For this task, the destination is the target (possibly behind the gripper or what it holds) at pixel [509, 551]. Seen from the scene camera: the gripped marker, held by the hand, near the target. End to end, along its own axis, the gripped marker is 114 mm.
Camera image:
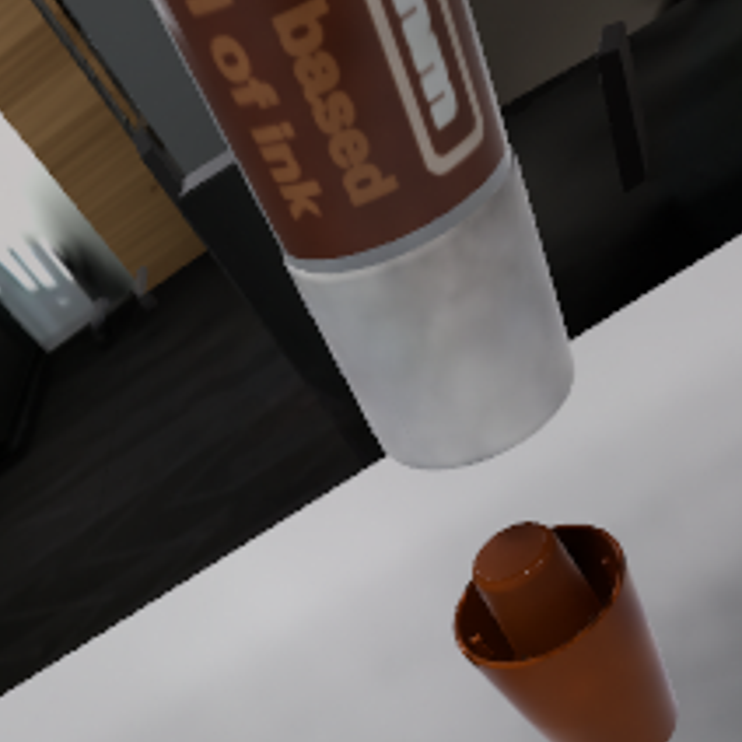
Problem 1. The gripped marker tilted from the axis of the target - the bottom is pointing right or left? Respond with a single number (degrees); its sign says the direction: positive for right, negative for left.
-6.7
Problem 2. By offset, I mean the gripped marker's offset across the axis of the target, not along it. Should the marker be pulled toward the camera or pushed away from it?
pulled
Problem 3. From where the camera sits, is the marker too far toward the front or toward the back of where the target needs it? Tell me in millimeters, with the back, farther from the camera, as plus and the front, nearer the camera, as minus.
+3.9 mm
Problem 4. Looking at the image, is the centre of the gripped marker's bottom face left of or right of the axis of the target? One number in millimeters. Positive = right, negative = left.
4.1
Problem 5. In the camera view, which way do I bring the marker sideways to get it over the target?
To the left
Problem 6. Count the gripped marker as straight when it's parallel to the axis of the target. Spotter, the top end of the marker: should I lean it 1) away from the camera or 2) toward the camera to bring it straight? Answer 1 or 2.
1
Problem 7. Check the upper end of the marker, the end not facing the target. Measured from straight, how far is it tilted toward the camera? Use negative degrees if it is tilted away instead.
5.0°
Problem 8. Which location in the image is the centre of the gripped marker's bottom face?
[475, 400]
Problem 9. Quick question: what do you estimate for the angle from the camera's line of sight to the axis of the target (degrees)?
55.6
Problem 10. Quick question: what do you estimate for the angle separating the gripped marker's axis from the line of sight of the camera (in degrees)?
59.8
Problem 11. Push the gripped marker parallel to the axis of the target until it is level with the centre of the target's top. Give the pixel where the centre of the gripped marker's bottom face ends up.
[534, 507]
